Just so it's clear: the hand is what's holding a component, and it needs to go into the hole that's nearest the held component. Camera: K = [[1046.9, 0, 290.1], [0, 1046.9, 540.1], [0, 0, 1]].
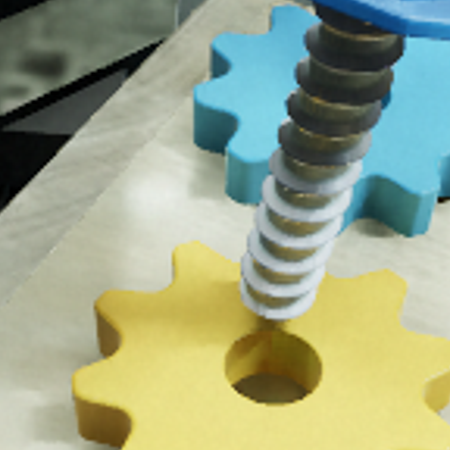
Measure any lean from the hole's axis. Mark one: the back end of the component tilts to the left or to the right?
right

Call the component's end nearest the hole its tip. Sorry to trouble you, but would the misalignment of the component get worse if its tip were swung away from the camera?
No

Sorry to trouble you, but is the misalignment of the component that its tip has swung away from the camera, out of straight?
No

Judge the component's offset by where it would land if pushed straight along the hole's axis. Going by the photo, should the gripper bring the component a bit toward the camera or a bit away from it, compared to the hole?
A bit toward the camera, 8.9 mm.

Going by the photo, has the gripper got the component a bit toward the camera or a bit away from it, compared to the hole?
A bit away from the camera, 8.9 mm.

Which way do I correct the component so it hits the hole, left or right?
right
